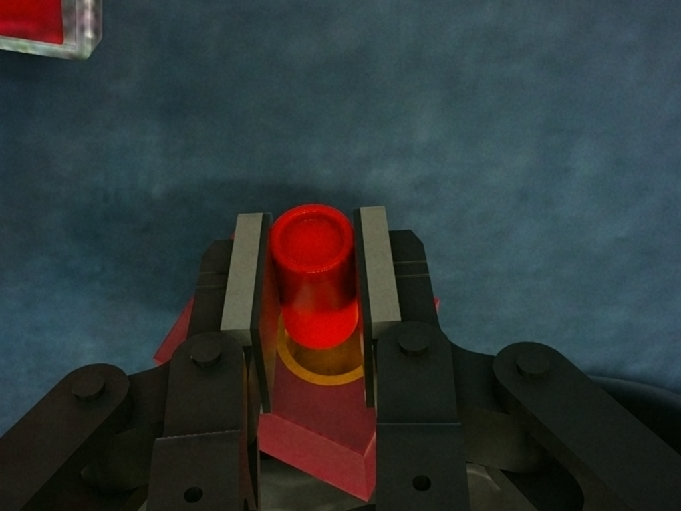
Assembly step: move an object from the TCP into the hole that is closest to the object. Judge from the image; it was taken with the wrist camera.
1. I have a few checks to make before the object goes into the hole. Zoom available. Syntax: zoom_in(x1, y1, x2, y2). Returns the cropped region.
zoom_in(230, 200, 450, 420)
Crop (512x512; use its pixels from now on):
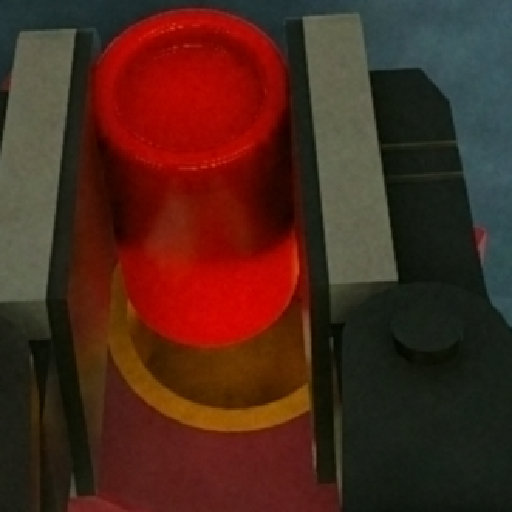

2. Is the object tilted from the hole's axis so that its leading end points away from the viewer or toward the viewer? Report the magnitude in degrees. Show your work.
If it were straight, the object would be seen about 27° from end-on
It's seen about 31° from end-on
Its rear end leans 31 - 27 = 4° away from the viewer, so its leading end points toward the viewer
So: toward, 4°

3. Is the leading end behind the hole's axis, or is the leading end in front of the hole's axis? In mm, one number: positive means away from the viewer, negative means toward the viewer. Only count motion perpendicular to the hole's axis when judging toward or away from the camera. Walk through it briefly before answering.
Leading end at (211, 271), hole at (235, 307)
Gap along the axis ≈ 9.0 mm
Pushed straight in, it lands at (217, 310)
Its miss has a component of 0.6 px toward the viewer
Scale that way ≈ 8.76 px/mm
Offset = 0.6 / 8.76 = 0.1 mm
So: -0.1

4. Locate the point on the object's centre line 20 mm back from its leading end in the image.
(197, 157)

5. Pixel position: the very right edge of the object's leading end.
(297, 259)

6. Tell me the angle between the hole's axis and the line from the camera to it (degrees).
26°

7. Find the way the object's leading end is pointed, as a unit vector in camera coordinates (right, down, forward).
[0.04, 0.58, 0.81]

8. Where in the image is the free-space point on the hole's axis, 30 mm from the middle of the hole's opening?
(215, 162)

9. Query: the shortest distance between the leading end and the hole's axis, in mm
1.9 mm
